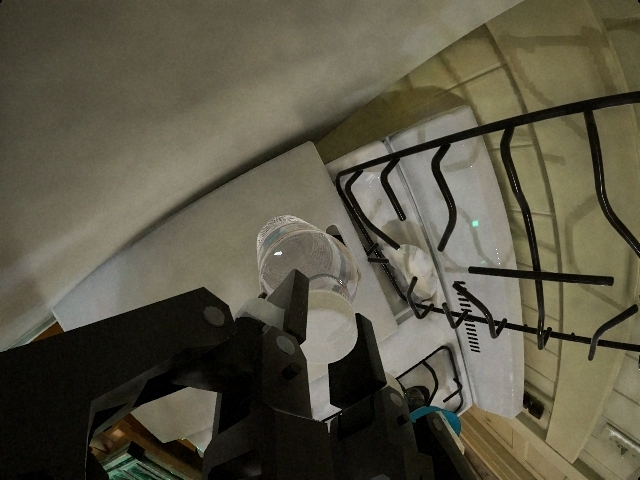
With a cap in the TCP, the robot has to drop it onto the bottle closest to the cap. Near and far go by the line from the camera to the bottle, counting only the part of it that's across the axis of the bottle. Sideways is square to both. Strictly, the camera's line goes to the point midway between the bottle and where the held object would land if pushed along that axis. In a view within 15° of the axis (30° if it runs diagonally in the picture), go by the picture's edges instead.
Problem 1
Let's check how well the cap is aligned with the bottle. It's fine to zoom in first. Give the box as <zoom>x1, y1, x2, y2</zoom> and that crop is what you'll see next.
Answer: <zoom>220, 220, 360, 360</zoom>
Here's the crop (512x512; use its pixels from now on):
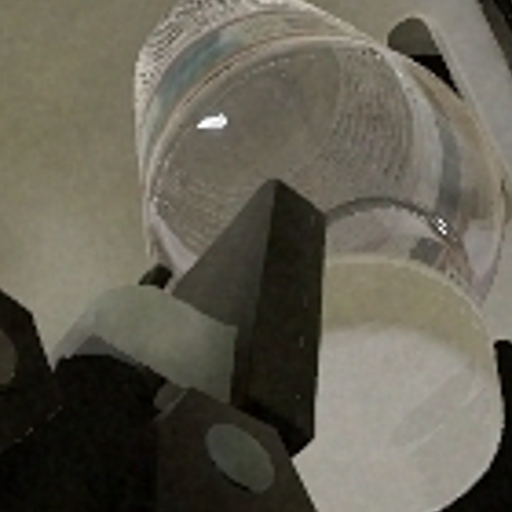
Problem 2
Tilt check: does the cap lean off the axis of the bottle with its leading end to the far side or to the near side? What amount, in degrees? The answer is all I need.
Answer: Near side, 3°
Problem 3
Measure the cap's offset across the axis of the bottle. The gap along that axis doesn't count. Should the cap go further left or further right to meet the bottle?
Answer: right
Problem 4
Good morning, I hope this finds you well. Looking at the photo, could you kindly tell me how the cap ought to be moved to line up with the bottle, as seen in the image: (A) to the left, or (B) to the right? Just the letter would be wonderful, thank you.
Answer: B
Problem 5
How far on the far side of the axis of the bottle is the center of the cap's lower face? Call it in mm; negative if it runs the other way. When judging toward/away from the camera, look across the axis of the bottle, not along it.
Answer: -8.3
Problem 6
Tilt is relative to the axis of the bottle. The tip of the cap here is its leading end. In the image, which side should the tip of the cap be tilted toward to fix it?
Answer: Left
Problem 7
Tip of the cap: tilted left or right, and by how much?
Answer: Right by 15°
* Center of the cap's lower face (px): [362, 365]
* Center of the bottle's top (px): [375, 296]
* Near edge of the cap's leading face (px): [298, 264]
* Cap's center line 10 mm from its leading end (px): [364, 421]
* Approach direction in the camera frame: [-0.23, -0.15, 0.96]
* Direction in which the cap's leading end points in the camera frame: [-0.01, -0.32, 0.95]
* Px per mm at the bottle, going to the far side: 6.4
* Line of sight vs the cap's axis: 35°
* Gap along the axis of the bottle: 30.8 mm
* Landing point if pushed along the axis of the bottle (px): [311, 269]
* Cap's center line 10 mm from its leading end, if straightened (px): [385, 406]
